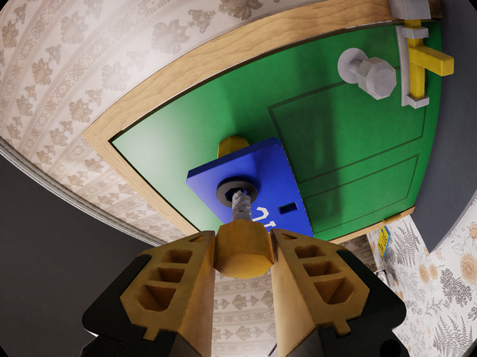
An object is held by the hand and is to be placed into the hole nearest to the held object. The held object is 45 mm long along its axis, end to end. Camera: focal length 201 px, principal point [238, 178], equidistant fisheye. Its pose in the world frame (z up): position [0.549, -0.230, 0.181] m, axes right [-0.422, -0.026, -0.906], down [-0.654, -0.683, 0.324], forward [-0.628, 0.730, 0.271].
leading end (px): [241, 195]
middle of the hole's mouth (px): [236, 195]
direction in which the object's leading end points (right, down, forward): [-0.01, -0.60, 0.80]
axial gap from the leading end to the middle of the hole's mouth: 1.6 mm
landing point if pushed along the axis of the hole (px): [241, 193]
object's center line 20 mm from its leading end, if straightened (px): [242, 225]
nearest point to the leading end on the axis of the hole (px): [236, 197]
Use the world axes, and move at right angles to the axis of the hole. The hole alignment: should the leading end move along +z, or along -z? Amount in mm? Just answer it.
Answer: 3.0 mm +z
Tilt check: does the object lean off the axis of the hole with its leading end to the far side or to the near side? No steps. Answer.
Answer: far side
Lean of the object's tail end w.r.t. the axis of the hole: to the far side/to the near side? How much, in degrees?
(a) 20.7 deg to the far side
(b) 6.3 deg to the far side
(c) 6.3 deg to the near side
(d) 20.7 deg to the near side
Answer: c
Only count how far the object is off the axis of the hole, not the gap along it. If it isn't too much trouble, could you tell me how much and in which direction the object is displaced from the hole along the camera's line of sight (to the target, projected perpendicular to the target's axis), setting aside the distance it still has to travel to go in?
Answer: 1.5 mm toward the camera
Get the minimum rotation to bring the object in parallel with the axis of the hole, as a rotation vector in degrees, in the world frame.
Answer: [-2, 0, -6]
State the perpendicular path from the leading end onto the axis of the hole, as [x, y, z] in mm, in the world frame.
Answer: [-0.4, 0.0, 3.0]
